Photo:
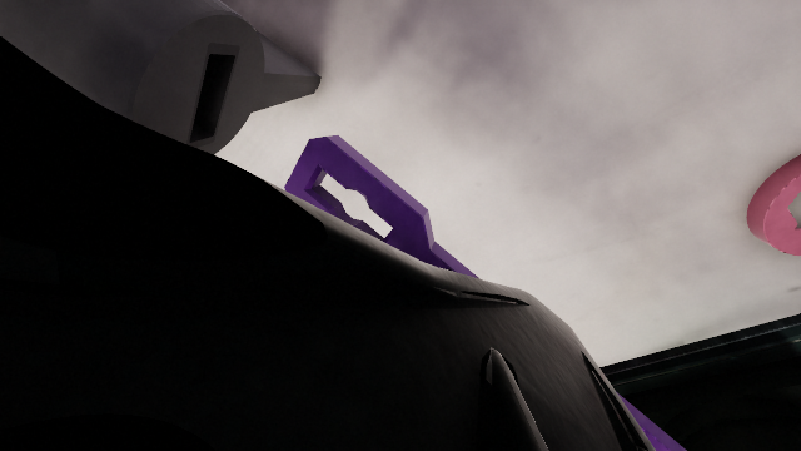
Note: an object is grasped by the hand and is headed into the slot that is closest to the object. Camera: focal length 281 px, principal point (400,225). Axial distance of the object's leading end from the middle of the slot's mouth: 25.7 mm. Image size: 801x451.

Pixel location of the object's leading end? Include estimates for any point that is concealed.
(303,162)
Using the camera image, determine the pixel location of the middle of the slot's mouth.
(211,100)
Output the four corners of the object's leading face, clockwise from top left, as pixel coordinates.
(311,133), (325,131), (296,186), (280,191)
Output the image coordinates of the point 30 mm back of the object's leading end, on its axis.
(400,243)
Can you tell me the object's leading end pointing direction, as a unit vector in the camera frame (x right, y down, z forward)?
[-0.77, -0.64, -0.01]
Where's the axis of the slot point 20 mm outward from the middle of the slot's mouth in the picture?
(286,150)
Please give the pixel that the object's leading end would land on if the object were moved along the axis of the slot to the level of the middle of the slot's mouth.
(201,95)
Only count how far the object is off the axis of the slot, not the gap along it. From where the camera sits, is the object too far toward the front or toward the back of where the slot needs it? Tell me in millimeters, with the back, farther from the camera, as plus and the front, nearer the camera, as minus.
-3.9 mm
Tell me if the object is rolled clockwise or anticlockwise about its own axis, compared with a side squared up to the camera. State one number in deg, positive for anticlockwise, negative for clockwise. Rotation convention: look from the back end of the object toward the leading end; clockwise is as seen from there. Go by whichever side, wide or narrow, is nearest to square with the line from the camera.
29
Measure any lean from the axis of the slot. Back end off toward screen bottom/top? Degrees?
Toward screen bottom, 6°
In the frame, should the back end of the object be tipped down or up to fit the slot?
up
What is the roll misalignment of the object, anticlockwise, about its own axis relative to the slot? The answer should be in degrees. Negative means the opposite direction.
-2
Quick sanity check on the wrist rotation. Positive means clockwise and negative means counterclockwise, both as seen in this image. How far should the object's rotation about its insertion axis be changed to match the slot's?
-2°
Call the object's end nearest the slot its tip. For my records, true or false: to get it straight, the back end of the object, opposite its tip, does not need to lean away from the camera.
False
